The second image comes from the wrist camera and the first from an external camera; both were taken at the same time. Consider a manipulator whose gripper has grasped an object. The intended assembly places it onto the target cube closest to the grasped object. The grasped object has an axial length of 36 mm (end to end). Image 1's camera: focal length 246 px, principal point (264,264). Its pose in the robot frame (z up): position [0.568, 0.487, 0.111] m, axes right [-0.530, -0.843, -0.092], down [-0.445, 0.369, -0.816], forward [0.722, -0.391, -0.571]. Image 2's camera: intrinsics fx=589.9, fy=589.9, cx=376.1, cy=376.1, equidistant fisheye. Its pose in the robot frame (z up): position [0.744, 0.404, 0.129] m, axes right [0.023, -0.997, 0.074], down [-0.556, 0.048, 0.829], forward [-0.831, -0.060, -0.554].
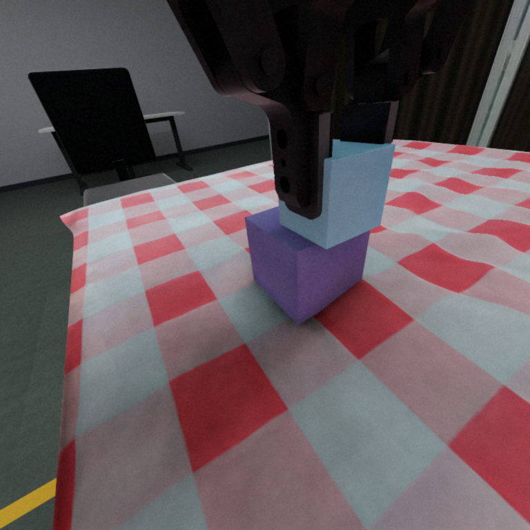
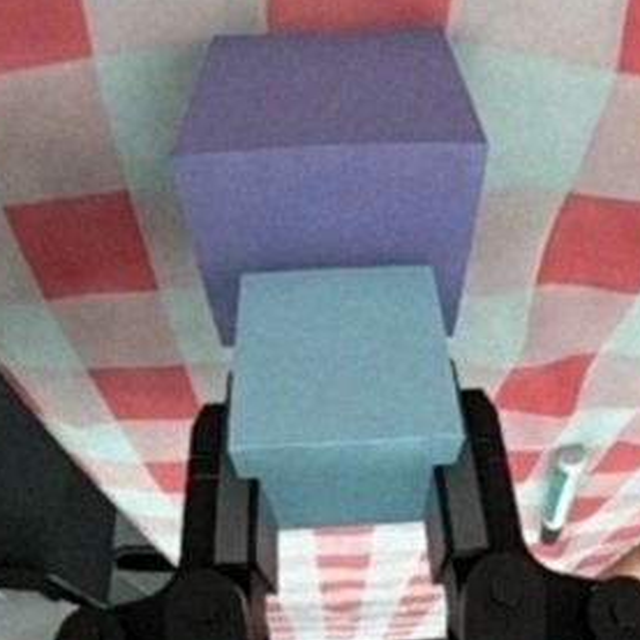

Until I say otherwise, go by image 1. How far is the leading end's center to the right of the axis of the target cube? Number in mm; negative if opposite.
12

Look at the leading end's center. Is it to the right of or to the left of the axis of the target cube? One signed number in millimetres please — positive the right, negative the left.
12

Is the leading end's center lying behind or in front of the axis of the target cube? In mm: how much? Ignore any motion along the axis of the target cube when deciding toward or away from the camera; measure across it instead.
In front, 13 mm

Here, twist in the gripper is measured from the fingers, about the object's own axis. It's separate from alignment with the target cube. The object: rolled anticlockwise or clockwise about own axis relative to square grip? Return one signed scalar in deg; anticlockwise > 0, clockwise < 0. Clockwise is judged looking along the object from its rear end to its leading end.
-1

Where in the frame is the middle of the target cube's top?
(304,217)

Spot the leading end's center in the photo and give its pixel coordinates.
(327,224)

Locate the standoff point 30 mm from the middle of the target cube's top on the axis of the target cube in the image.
(304,161)

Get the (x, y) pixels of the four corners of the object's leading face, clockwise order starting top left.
(279,224), (328,206), (380,225), (326,250)

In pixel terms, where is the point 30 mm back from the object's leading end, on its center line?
(331,162)

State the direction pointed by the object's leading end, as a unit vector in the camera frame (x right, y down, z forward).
[0.09, 0.83, 0.56]

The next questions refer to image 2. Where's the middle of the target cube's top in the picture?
(333,261)

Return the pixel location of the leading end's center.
(338,328)

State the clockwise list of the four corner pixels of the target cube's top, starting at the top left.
(165,158), (493,144), (454,339), (220,350)

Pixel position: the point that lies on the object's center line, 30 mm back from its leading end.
(347,461)

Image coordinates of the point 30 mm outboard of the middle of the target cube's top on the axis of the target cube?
(339,402)

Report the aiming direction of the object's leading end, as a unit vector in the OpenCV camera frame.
[-0.08, -0.82, 0.56]

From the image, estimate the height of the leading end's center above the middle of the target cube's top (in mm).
2 mm

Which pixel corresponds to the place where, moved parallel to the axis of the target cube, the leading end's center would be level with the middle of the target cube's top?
(338,321)

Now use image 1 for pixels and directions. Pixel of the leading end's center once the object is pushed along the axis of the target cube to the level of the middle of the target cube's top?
(327,228)

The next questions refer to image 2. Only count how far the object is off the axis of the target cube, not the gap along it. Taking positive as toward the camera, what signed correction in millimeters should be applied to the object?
+18 mm
